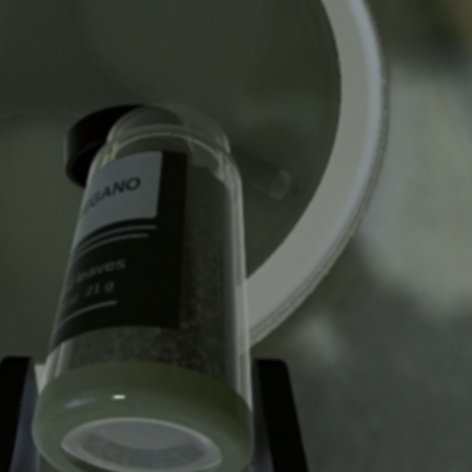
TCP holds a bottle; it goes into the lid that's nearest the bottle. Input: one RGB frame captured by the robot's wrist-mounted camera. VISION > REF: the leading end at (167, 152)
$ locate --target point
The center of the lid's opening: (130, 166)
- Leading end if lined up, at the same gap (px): (133, 190)
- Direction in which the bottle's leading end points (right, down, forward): [0.06, -0.66, 0.75]
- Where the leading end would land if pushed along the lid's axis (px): (163, 126)
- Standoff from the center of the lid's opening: 9 mm

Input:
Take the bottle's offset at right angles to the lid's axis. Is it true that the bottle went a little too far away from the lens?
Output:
No

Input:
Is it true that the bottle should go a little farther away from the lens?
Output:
Yes
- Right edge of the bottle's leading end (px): (229, 151)
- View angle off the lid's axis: 62°
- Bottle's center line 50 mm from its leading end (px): (155, 286)

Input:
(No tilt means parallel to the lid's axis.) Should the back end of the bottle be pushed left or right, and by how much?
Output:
Right, 10°

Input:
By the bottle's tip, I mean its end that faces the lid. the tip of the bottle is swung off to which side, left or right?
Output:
right

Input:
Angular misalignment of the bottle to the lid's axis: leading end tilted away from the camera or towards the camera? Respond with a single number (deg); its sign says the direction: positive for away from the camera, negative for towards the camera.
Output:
21

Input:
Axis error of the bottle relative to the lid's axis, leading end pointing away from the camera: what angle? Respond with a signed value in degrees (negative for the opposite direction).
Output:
21
